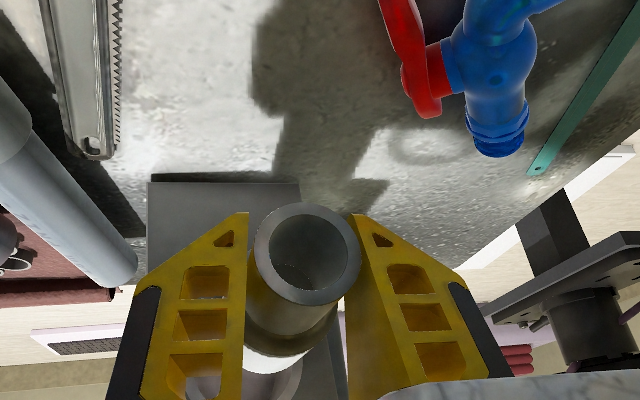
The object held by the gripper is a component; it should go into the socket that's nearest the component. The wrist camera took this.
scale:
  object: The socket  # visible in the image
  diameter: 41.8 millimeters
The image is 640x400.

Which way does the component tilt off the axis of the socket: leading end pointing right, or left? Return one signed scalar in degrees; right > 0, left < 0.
3.2

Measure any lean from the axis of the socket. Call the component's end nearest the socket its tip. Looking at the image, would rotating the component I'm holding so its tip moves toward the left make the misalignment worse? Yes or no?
No

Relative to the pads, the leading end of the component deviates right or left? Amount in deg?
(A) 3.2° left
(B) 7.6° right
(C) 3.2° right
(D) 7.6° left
A

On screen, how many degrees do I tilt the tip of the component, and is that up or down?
1.8°, down

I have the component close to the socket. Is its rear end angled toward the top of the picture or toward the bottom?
Bottom

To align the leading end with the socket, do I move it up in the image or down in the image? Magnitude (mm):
down, 15.0 mm

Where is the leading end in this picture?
[266, 323]

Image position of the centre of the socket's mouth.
[244, 359]

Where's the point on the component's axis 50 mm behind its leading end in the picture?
[286, 288]

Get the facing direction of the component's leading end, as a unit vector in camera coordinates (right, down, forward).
[-0.24, 0.48, 0.84]

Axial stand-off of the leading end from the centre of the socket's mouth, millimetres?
Unclear from nearly end-on: probably 0 to 15 mm. A side view would settle it.

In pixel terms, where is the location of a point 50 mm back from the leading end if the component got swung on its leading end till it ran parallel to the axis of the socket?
[294, 285]

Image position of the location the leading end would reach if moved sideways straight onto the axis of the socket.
[245, 358]

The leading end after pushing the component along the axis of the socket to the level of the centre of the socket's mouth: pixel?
[265, 324]

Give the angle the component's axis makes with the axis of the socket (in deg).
3.7°
